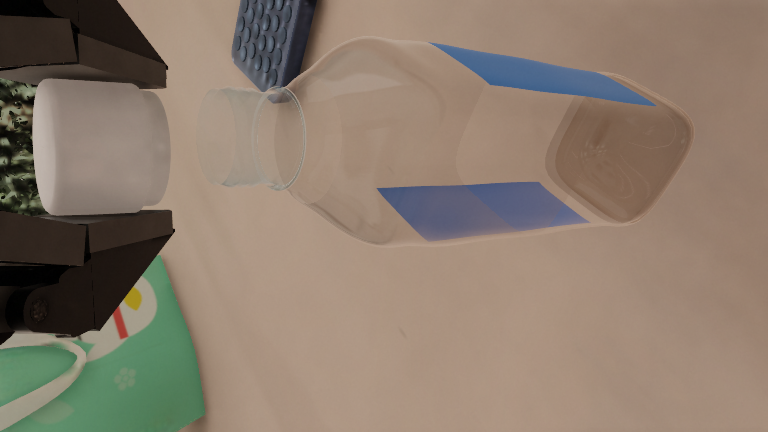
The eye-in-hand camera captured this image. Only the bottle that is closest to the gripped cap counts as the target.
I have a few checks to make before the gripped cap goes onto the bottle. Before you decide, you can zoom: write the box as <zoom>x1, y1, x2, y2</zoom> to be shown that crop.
<zoom>0, 0, 360, 360</zoom>
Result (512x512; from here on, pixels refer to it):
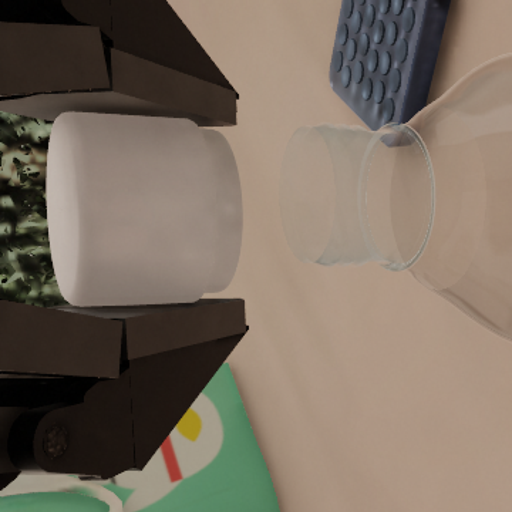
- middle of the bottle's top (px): (316, 195)
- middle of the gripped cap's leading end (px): (216, 211)
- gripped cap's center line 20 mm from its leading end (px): (92, 210)
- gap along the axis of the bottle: 16 mm
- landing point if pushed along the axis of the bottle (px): (302, 212)
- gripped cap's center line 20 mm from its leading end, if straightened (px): (92, 210)
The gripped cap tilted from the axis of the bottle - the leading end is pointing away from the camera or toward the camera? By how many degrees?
toward, 0.7°
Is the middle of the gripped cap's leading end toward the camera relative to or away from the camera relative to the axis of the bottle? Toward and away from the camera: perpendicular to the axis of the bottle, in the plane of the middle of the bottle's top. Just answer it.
away
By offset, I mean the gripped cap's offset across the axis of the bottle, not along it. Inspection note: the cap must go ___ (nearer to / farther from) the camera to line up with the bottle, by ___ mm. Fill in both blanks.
Nearer to, 7 mm
